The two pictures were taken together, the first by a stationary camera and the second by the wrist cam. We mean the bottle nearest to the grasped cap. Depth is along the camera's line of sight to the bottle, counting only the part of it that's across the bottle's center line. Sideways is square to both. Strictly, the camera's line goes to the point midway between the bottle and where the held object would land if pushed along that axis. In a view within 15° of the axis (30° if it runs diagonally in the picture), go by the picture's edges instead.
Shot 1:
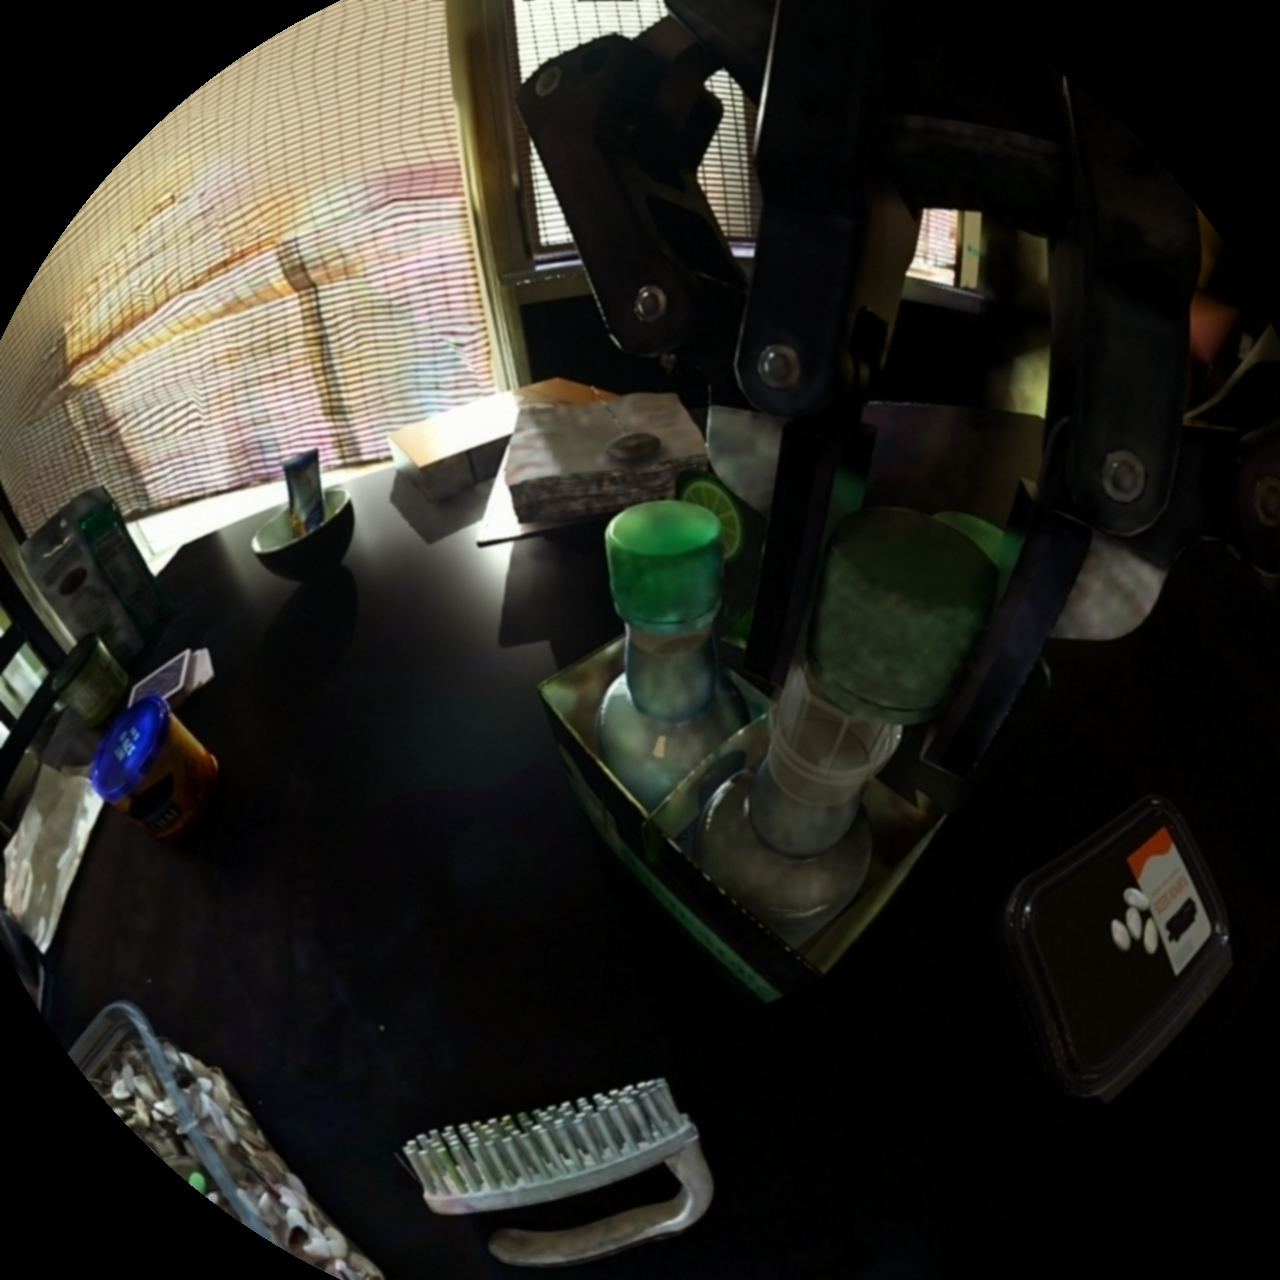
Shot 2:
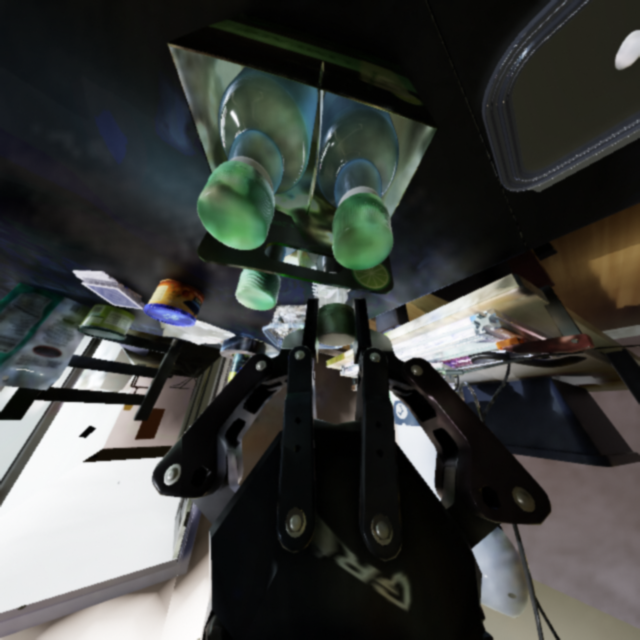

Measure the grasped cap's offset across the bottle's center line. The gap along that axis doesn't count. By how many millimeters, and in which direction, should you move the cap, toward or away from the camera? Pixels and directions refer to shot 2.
1.7 mm away from the camera

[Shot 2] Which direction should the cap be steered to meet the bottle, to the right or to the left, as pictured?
It should be steered to the left.

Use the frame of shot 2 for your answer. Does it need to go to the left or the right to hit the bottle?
left
